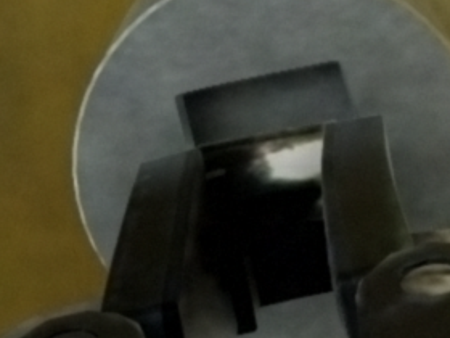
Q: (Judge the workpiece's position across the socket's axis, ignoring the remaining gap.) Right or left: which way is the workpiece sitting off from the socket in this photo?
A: right
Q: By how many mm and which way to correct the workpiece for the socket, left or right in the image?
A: 0.6 mm left
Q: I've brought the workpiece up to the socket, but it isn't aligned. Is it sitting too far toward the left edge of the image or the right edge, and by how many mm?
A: The right edge, 0.6 mm
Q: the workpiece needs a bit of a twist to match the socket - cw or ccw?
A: ccw
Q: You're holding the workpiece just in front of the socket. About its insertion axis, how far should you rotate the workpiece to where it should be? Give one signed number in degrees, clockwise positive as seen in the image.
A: -2°
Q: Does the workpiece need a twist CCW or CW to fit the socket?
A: It needs a 2° twist CCW.
